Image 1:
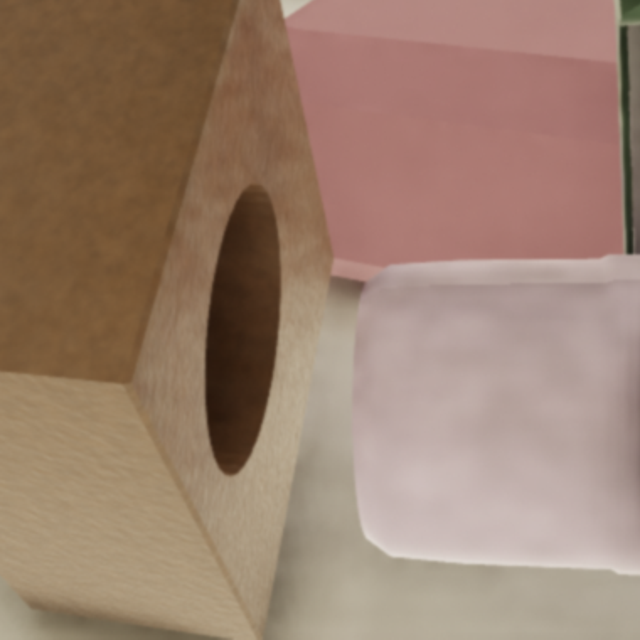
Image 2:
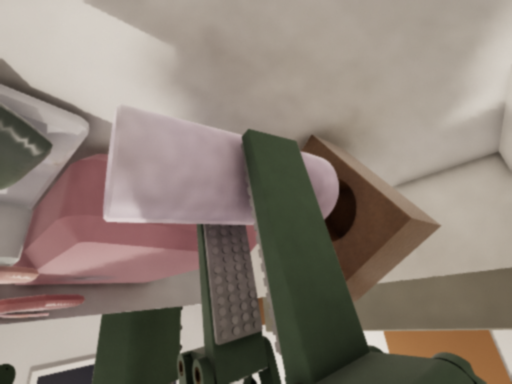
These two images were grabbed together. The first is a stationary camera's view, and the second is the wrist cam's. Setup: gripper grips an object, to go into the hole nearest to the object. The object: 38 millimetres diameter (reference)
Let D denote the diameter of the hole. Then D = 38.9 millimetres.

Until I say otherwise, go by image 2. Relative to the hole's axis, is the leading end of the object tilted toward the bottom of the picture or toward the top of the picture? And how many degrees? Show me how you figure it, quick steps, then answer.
Leading end at (314, 190)
50 mm back along its center line: (232, 179)
If it were straight, that would be at (236, 170)
The difference has a component of 9.9 px toward the bottom of the picture
At about 2.35 px/mm, that's 9.9 / 2.35 = 4.2 mm
Its rear end leans asin(4.2 / 50) = 5° that way, so its leading end points toward the top of the picture
Final answer: 5 degrees up

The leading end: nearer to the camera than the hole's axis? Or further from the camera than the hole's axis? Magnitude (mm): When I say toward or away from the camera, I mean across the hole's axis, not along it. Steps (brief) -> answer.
Image 2: leading end at (314, 190), hole at (326, 209)
Image 1: leading end at (369, 407), hole at (247, 327)
Let g be the gap along the axis, d the offset away from image 2's camera, and s the offset downward in image 2
s ≈ -8.6 mm
In image 2 it looks 8.1 mm out along the axis: 0.62 g + 0.79 d + 0.04 s = 8.1
In image 1 it looks 16.5 mm out along the axis: 0.97 g + 0.24 d = 16.5
Solving: g = 17.8 mm, d = -3.3 mm
Final answer: 3.3 mm nearer

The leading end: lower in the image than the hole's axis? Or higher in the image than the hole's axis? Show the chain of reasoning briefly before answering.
Leading end at (314, 190), hole at (326, 209)
Gap along the axis ≈ 17.8 mm
Pushed straight in, it lands at (334, 196)
Its miss has a component of 14.5 px toward the top of the picture
Scale that way ≈ 1.69 px/mm
Offset = 14.5 / 1.69 = 8.6 mm
Final answer: higher

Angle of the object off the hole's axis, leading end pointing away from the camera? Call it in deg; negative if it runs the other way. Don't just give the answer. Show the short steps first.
Leading end at (314, 190)
50 mm back along its center line: (232, 179)
If it were straight, that would be at (236, 170)
The difference has a component of 1.4 px further from the camera
At about 1.16 px/mm, that's 1.4 / 1.16 = 1.2 mm
Its rear end leans asin(1.2 / 50) = 1° that way, so its leading end points nearer to the camera
Final answer: -1
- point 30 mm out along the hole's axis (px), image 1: (471, 347)
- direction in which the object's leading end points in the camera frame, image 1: [-0.98, 0.03, 0.20]
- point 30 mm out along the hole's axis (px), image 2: (290, 201)
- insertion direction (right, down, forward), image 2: [0.80, 0.17, 0.58]
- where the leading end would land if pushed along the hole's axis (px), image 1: (235, 393)
